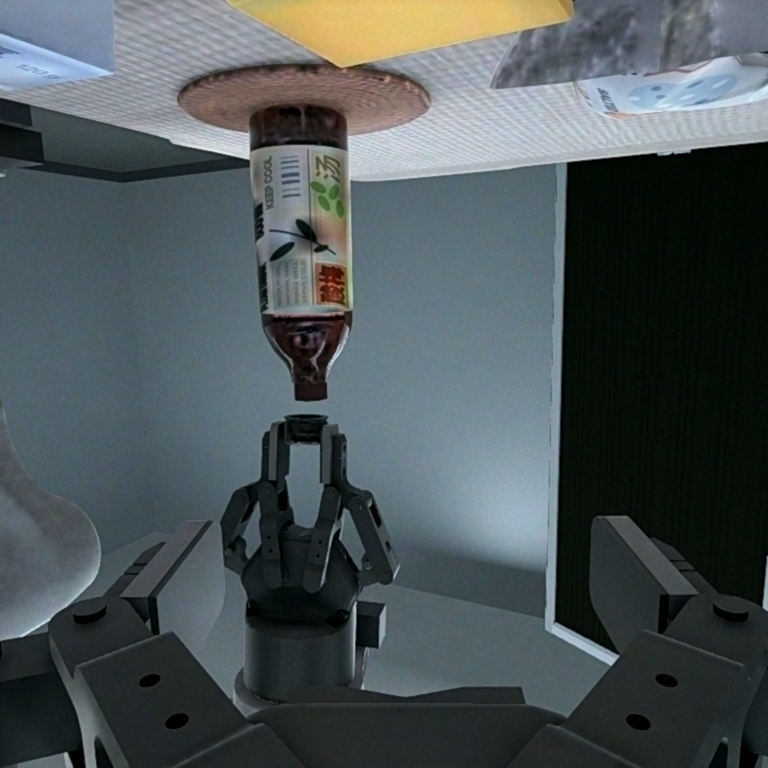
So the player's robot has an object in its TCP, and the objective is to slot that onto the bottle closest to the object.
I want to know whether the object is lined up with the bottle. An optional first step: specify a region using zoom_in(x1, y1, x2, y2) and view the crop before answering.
zoom_in(270, 380, 370, 480)
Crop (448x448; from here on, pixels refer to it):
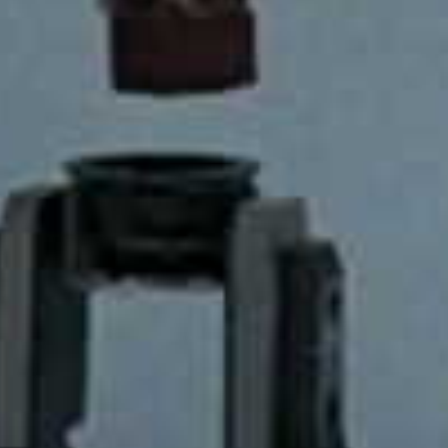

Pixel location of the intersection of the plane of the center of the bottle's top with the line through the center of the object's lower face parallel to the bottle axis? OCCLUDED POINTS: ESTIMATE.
(159, 102)

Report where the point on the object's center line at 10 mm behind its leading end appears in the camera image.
(161, 229)

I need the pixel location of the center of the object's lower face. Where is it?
(162, 163)

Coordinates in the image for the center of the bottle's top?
(183, 82)

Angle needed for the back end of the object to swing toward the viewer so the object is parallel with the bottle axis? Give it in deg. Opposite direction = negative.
-6

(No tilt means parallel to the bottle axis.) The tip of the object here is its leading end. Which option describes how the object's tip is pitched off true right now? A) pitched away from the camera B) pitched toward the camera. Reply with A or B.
A

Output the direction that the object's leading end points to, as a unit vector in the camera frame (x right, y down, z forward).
[0.02, -1.00, -0.07]

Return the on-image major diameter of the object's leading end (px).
197 px

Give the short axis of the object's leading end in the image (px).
24 px

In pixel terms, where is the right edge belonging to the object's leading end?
(261, 163)

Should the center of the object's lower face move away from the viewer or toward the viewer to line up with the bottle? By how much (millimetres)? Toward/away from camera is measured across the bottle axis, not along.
Can't tell exactly from this view: somewhere between 9 mm away and 24 mm away. A closer look or another angle would help.
